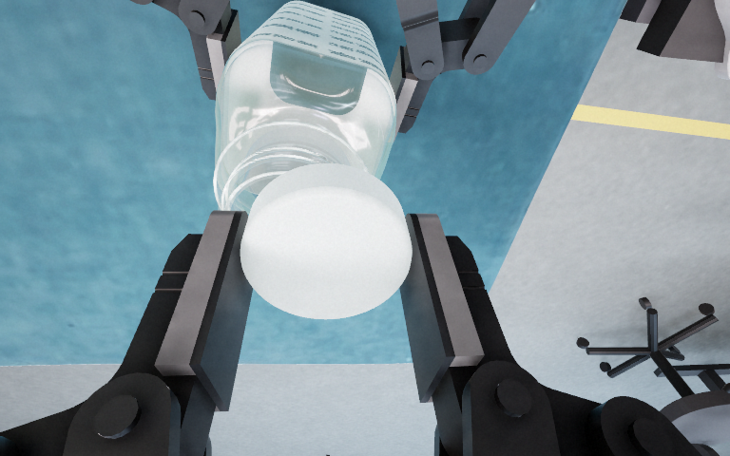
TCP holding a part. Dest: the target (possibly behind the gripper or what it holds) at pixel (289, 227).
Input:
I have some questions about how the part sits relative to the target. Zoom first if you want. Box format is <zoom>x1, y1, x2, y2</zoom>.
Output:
<zoom>40, 40, 450, 450</zoom>
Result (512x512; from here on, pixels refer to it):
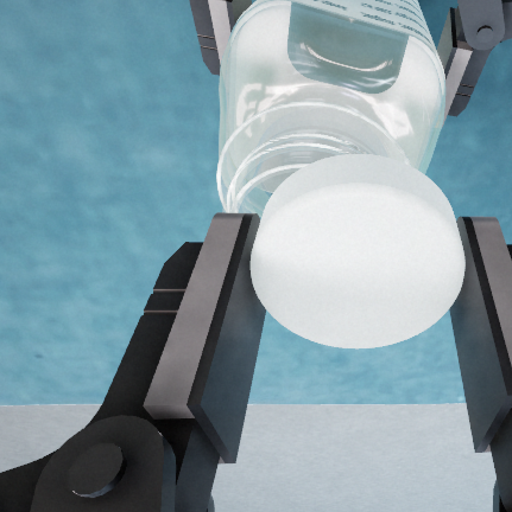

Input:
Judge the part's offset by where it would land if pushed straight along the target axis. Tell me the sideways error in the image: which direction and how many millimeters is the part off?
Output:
Right, 9.8 mm

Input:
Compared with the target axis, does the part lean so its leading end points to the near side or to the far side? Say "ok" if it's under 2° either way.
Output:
far side

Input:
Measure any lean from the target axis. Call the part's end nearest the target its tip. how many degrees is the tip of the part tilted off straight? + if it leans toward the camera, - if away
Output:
-3°
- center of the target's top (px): (312, 234)
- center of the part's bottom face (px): (360, 242)
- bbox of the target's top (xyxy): [229, 163, 392, 290]
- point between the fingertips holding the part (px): (360, 266)
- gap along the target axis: 1.7 mm
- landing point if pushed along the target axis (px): (360, 237)
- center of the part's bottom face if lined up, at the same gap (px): (311, 239)
